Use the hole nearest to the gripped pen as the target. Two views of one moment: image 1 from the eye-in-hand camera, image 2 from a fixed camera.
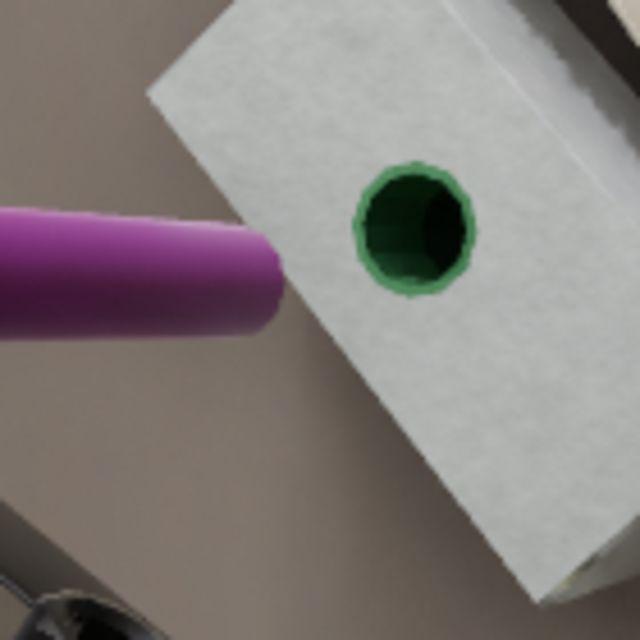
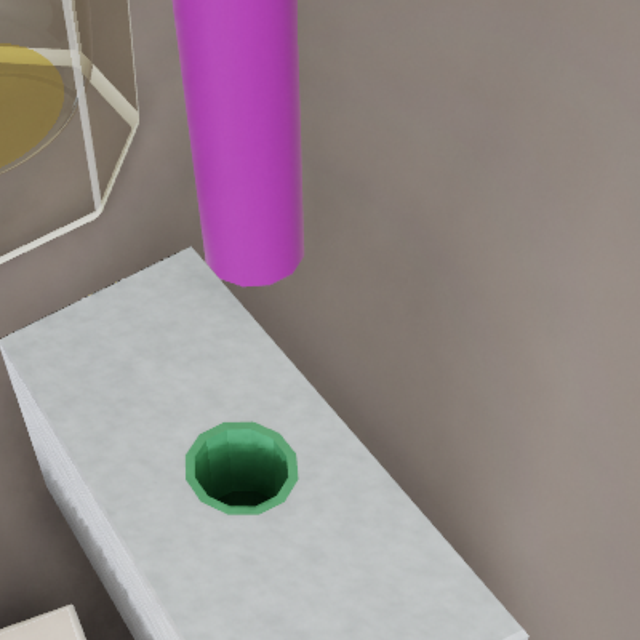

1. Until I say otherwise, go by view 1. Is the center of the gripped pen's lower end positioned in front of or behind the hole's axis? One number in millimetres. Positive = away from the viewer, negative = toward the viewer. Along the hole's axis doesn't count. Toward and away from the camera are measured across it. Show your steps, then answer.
View 1: leading end at (234,281), hole at (414,229)
View 2: leading end at (253,249), hole at (240,466)
Let g be the gap along the axis, d the offset away from view 1's camera, and s the offset downward in view 1
s ≈ 4.3 mm
In view 1 it looks 13.5 mm out along the axis: 0.39 g + 0.92 d - 0.02 s = 13.5
In view 2 it looks 19.0 mm out along the axis: 0.52 g - 0.19 d + 0.83 s = 19.0
Solving: g = 30.4 mm, d = 1.9 mm
Answer: 1.9
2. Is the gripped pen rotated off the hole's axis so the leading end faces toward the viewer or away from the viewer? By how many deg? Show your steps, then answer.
If it were straight, the gripped pen would be seen about 27° from end-on
It's seen about 27° from end-on
Its back end leans 27 - 27 = 0°
Answer: 0 deg
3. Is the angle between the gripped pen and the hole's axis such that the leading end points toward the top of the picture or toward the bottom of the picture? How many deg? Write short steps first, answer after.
Leading end at (234,281)
30 mm back along its center line: (27,275)
If it were straight, that would be at (24,286)
The difference has a component of 10.2 px toward the top of the picture
At about 15.57 px/mm, that's 10.2 / 15.57 = 0.7 mm
Its back end leans asin(0.7 / 30) = 1° that way, so its leading end points toward the bottom of the picture
Answer: Down, 1 deg
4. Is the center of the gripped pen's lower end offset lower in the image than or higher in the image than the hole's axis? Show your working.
Leading end at (234,281), hole at (414,229)
Gap along the axis ≈ 30.4 mm
Pushed straight in, it lands at (394,278)
Its miss has a component of 49.6 px toward the bottom of the picture
Scale that way ≈ 11.65 px/mm
Offset = 49.6 / 11.65 = 4.3 mm
Answer: Lower
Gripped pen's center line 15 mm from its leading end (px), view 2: (244,126)
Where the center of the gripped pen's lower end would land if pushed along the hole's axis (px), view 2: (264,436)
